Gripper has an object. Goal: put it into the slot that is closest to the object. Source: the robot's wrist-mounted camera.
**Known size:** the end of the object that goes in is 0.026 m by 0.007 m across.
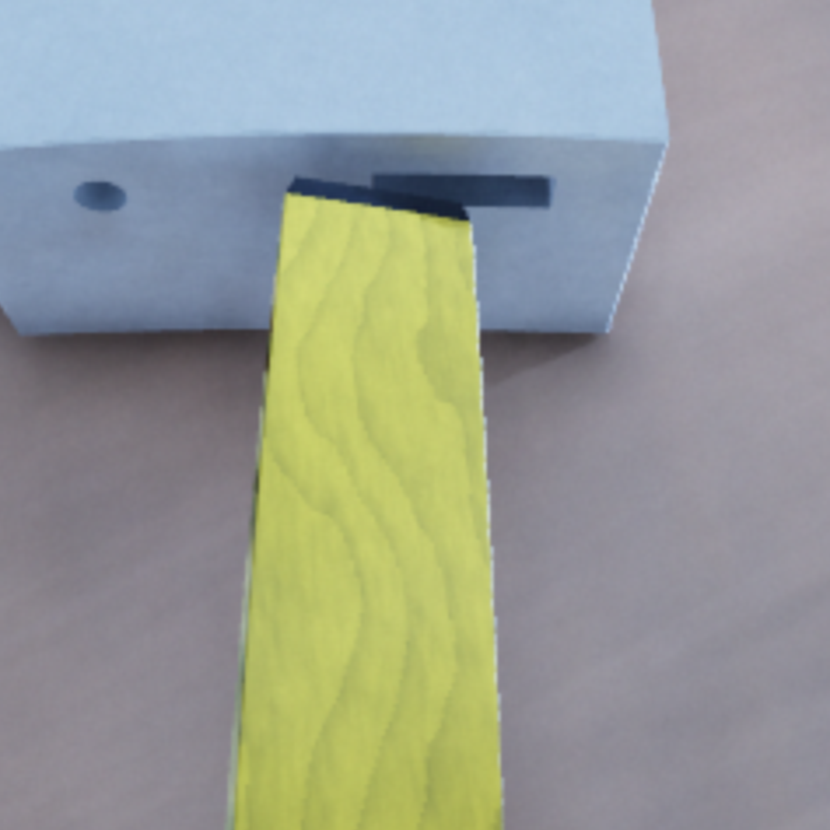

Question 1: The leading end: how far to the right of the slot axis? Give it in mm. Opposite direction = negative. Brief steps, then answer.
Leading end at (378, 190), slot at (462, 190)
Gap along the axis ≈ 7.6 mm
Pushed straight in, it lands at (379, 148)
Its miss has a component of 83.1 px to the left
Scale that way ≈ 6.83 px/mm
Offset = 83.1 / 6.83 = 12.2 mm
So: -12.2

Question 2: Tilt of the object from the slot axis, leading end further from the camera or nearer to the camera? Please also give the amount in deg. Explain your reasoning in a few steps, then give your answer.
If it were straight, the object would be seen about 55° from end-on
It's seen about 43° from end-on
Its tail end leans 55 - 43 = 12° nearer to the camera, so its leading end points further from the camera
So: 12° further

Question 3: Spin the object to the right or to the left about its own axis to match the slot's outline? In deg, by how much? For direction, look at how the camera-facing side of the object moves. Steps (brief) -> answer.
Across its leading end, its midline runs from (292, 178) to (462, 204)
Matched to the slot, that would run from (291, 191) to (465, 191)
So it's rolled about 12° to the right
So: 12° left

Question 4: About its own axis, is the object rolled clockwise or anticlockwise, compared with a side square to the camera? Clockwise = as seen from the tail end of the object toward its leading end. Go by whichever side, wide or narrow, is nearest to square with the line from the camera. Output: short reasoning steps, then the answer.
Across its leading end, its midline runs from (292, 178) to (462, 204)
Square to the camera, that would run from (291, 188) to (465, 194)
So it's rolled about 10° clockwise
So: clockwise

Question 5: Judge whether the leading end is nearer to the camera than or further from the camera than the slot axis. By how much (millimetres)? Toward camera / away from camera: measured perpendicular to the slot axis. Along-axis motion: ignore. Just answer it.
10.6 mm nearer

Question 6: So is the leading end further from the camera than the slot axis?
no
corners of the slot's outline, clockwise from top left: (369, 173), (556, 177), (550, 208), (371, 205)
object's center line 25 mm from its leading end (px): (374, 323)
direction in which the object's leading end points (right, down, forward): [0.02, -0.89, 0.45]
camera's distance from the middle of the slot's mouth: 18.1 cm
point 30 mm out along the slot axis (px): (464, 366)
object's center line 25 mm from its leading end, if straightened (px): (374, 347)
